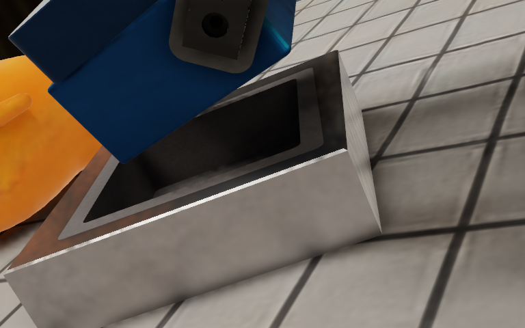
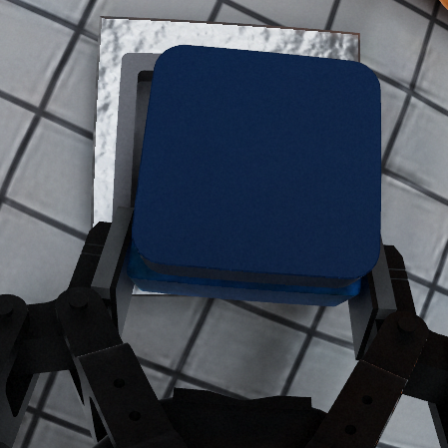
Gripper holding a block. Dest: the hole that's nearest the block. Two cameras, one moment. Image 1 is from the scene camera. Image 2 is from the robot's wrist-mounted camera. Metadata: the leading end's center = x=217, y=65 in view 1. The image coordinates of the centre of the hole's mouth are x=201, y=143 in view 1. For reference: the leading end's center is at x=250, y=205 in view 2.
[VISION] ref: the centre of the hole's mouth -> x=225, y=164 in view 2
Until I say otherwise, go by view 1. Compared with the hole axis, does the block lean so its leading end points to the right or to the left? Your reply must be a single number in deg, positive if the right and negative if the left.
16.7
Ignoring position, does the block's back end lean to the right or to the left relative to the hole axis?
left
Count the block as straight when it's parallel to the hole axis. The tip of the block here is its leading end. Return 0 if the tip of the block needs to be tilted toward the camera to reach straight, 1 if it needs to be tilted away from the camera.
0
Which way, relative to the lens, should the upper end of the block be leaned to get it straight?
Away from the lens
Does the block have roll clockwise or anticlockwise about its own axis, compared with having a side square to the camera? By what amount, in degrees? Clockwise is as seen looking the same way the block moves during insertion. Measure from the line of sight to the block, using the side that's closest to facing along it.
25.2° clockwise
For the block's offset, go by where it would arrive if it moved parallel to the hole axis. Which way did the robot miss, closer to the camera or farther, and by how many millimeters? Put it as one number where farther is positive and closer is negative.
+2 mm
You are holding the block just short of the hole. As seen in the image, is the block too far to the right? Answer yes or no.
Yes
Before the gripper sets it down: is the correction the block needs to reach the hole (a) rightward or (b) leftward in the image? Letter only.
b
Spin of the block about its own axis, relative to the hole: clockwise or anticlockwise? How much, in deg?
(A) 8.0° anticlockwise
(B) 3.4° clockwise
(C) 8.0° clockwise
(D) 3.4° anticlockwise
C
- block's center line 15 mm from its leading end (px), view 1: x=185, y=30
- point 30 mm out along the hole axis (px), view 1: x=160, y=61
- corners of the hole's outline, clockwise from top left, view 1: x=131, y=142, x=303, y=74, x=298, y=145, x=74, y=228
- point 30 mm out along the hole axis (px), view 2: x=239, y=159
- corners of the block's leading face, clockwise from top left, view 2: x=170, y=100, x=352, y=125, x=337, y=316, x=138, y=290
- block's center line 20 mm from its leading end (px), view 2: x=254, y=188
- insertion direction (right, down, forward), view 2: [-0.19, 0.08, 0.98]
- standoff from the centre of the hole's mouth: 21 mm
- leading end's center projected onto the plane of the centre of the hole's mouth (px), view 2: x=239, y=204
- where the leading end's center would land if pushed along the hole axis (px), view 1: x=243, y=122
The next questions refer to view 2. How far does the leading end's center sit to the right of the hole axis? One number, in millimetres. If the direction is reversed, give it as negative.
5
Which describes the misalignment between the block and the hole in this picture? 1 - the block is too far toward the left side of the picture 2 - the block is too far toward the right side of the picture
2
